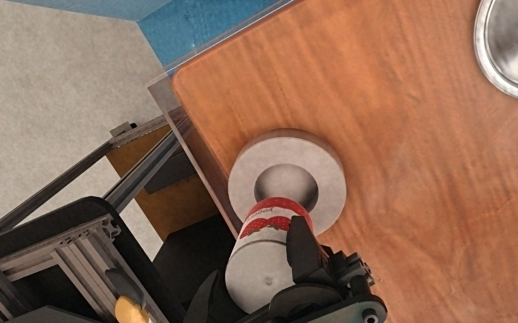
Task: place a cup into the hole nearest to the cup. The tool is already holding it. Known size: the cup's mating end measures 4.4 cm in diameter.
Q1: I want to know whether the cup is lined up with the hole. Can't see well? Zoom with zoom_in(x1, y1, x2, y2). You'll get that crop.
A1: zoom_in(170, 110, 380, 320)
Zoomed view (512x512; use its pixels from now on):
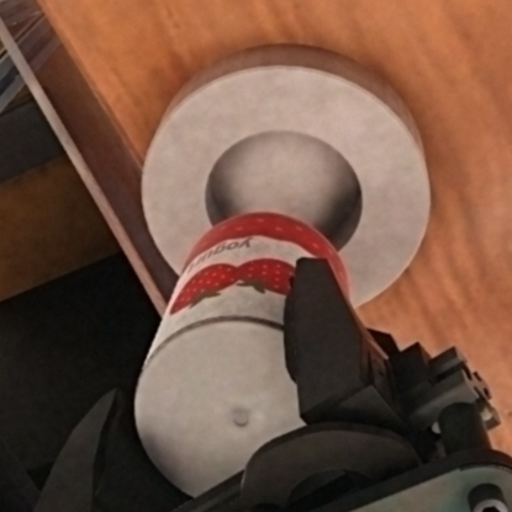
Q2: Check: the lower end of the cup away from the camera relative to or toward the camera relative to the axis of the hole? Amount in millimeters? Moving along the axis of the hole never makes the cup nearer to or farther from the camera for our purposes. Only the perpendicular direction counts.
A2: away, 9 mm
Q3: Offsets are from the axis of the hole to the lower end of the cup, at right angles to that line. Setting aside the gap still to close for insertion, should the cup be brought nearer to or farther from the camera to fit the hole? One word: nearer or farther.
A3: nearer
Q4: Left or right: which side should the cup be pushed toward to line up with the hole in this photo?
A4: right
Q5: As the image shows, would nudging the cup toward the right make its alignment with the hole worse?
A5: No
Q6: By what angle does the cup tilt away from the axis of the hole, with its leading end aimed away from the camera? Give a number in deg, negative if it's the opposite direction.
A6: 7
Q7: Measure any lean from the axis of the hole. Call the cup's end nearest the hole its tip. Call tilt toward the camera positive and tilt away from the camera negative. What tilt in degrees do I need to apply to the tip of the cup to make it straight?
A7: +7°
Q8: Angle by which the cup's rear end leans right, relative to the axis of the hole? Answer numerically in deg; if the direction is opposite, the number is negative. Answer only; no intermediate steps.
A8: -1
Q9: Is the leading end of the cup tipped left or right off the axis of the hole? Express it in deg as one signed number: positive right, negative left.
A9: 1
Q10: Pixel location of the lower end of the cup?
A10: (265, 288)
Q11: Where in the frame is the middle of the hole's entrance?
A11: (282, 201)
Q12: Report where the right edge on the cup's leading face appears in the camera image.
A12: (347, 301)
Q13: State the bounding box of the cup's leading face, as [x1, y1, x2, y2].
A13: [184, 211, 348, 362]
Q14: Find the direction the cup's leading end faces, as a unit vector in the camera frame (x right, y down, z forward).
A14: [0.13, -0.28, 0.95]
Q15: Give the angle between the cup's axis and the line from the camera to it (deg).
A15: 26°
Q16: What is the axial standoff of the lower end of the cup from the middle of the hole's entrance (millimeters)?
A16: 31 mm
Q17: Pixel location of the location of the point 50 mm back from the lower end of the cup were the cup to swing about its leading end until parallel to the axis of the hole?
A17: (246, 418)
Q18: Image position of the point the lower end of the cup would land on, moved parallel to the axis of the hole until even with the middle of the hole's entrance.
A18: (273, 229)
